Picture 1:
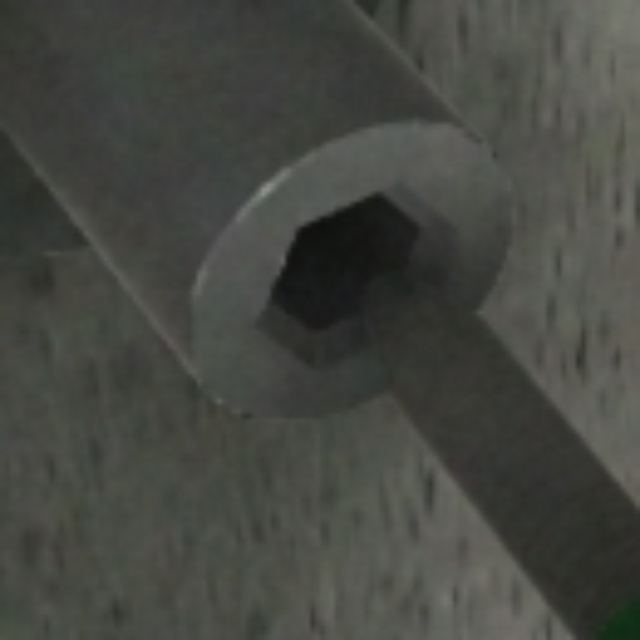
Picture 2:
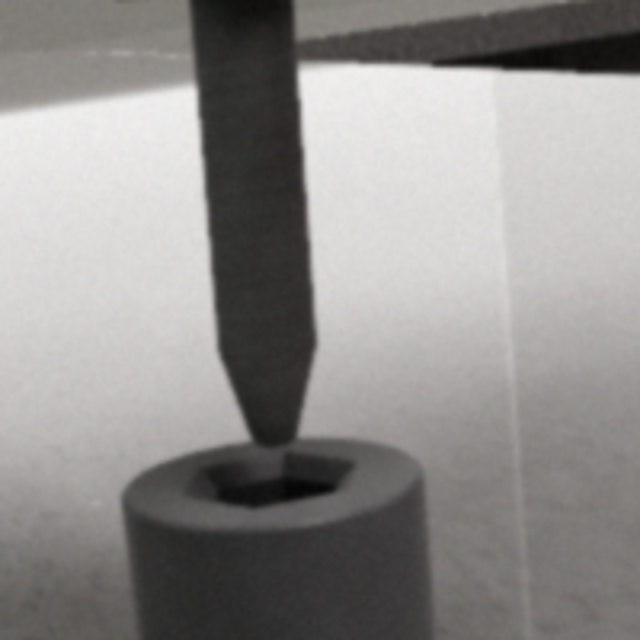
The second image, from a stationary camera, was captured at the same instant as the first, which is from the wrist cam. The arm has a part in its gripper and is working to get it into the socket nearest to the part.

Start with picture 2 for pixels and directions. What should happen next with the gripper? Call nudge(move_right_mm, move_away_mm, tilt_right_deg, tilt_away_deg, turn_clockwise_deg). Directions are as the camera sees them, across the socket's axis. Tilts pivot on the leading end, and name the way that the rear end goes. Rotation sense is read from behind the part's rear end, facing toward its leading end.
nudge(-0.6, 1.7, -1, -1, 0)
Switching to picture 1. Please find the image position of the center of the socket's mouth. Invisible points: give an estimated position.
[358, 278]
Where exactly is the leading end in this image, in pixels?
[382, 288]
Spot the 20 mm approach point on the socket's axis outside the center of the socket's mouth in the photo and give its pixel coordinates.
[539, 489]
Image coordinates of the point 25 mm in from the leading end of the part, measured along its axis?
[608, 574]
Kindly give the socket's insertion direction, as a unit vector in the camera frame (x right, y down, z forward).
[-0.61, -0.57, 0.55]
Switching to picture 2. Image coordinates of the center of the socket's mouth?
[269, 478]
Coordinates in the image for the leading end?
[274, 442]
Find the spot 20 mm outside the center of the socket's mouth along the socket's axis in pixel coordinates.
[242, 208]
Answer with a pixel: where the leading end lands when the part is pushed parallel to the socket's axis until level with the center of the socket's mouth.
[278, 484]
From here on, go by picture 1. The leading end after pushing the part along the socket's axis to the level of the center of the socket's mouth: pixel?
[355, 257]
